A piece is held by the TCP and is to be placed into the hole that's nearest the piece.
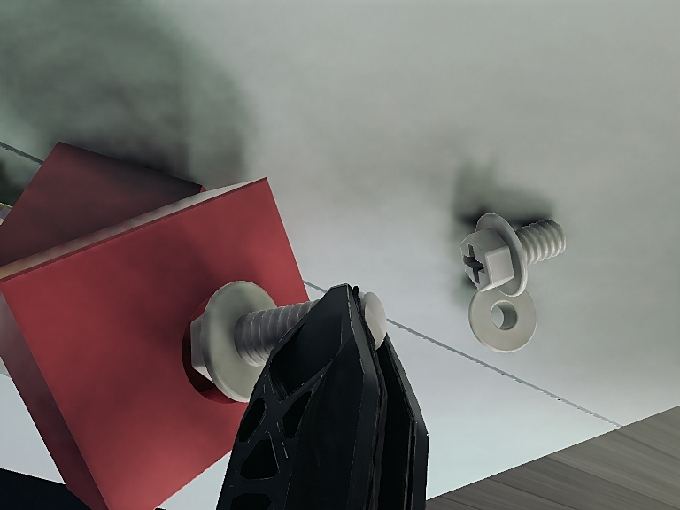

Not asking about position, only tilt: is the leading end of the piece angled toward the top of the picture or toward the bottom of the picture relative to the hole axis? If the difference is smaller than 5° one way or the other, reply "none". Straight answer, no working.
down
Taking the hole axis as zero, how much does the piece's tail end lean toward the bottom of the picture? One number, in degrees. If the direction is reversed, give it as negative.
-13
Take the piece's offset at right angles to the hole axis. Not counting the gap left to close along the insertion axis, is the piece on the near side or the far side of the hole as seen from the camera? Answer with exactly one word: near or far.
near
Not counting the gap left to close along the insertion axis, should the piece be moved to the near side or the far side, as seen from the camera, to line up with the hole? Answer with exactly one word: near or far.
far
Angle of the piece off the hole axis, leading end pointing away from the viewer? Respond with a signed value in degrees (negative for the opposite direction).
-14
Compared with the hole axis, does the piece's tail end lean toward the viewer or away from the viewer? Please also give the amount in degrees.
14° away
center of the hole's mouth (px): (234, 345)
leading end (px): (215, 345)
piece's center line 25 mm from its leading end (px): (283, 334)
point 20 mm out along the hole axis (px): (271, 351)
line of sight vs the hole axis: 33°
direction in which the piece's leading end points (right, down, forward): [-0.85, 0.20, 0.49]
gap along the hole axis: 6 mm
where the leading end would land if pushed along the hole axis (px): (206, 343)
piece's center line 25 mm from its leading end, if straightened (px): (264, 353)
